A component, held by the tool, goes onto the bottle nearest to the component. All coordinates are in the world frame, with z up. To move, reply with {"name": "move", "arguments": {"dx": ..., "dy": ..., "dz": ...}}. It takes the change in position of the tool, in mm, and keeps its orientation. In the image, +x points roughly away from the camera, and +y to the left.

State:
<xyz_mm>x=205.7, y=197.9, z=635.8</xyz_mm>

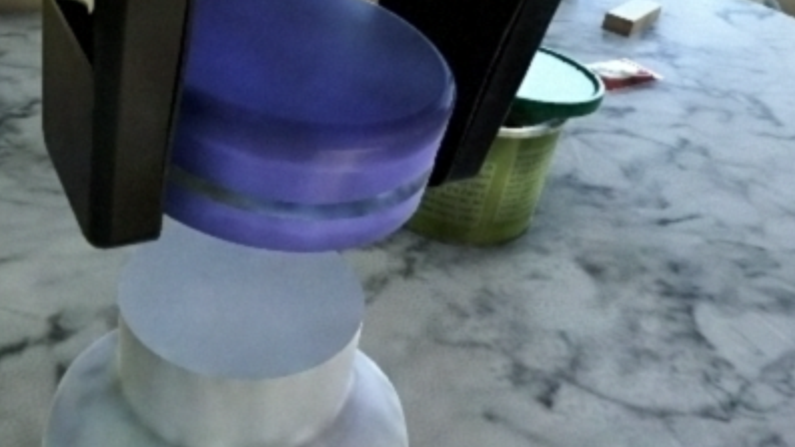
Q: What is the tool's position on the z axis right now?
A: 635.8 mm

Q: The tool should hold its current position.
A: {"name": "move", "arguments": {"dx": 0.0, "dy": 0.0, "dz": 0.0}}
